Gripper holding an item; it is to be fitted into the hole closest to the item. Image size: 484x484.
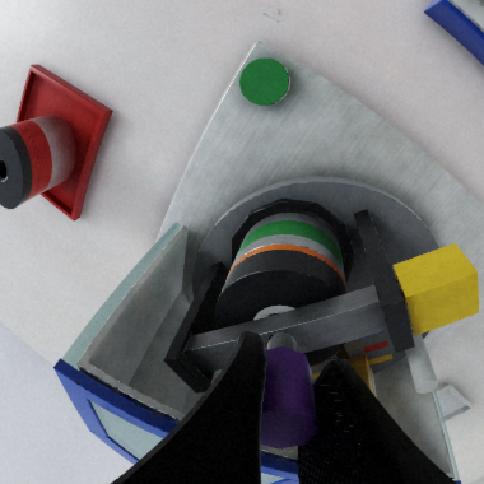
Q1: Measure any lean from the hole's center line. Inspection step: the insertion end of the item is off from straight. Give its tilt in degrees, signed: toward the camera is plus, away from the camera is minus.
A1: -10°
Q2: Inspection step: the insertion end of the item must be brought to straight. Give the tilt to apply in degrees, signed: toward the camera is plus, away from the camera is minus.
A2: 10°
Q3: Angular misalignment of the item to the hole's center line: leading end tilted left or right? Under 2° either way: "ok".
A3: Left
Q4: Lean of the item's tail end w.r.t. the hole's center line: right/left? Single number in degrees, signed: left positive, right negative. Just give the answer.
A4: -4
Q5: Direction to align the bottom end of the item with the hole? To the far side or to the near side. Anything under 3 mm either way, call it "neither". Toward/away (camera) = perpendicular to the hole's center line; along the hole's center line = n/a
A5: Far side
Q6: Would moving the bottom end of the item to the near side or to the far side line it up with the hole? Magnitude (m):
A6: Far side, 0.0072 m
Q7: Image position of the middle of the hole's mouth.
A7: (280, 345)
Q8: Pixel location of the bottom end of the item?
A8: (281, 339)
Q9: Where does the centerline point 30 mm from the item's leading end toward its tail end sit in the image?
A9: (280, 411)
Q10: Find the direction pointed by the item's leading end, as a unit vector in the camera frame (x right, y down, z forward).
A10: [-0.04, -0.33, 0.94]
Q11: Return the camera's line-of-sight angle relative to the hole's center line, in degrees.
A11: 48°
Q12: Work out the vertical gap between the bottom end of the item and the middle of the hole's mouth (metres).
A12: 0.0038 m
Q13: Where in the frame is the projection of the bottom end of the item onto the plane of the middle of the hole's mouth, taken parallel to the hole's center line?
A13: (282, 330)
